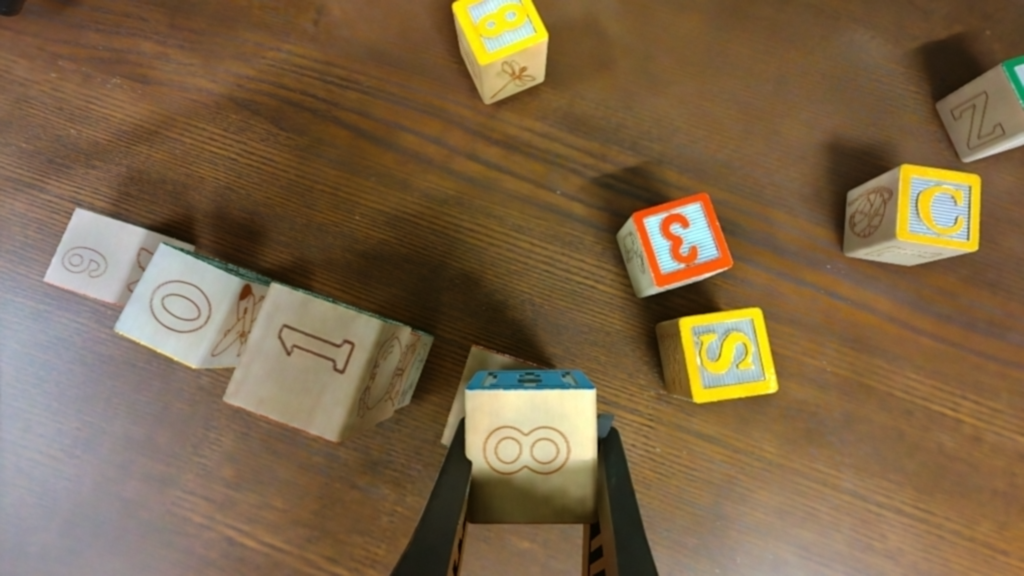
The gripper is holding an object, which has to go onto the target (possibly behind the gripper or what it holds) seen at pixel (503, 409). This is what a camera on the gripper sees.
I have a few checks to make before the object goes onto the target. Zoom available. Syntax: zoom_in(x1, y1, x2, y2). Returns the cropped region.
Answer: zoom_in(440, 250, 750, 560)
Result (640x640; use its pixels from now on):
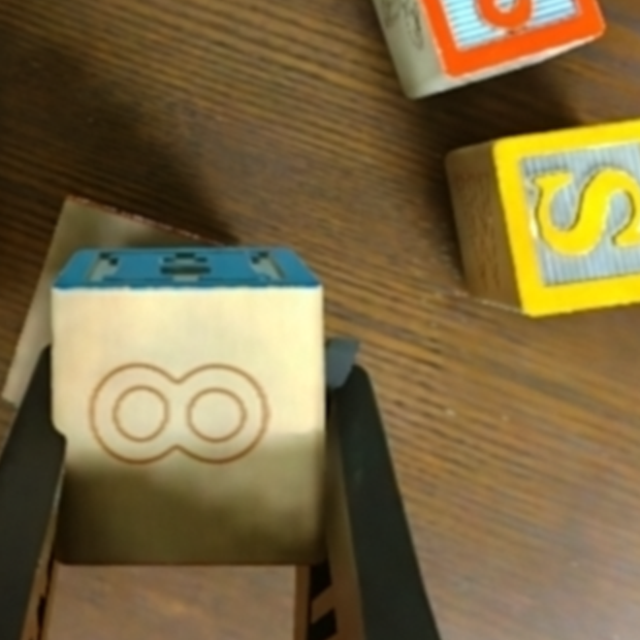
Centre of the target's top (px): (131, 329)
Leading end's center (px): (185, 357)
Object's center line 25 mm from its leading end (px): (187, 412)
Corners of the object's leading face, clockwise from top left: (77, 249), (290, 247), (294, 467), (79, 468)
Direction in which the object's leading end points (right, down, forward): [0.03, 0.04, 1.00]
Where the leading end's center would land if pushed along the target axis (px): (184, 354)
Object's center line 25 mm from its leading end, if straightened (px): (190, 388)
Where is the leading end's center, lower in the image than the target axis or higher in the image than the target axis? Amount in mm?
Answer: Lower, 3.5 mm
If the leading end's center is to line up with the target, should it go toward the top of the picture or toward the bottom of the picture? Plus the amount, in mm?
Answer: Up, 3.5 mm
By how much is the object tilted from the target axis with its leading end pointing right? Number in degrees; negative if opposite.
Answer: 1
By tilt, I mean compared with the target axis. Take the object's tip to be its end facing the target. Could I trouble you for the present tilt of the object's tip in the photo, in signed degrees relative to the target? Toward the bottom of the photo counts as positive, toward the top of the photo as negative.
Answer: -6°
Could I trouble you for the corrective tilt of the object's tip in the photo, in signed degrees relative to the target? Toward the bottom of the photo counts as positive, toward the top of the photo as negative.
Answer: +6°
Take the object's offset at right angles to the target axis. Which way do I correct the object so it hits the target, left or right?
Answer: left
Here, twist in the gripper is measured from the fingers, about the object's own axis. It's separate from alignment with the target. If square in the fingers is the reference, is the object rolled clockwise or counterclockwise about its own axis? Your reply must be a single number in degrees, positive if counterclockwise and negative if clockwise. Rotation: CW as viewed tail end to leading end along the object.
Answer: 5
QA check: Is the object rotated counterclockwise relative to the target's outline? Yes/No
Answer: Yes
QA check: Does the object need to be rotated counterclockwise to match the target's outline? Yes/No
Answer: No
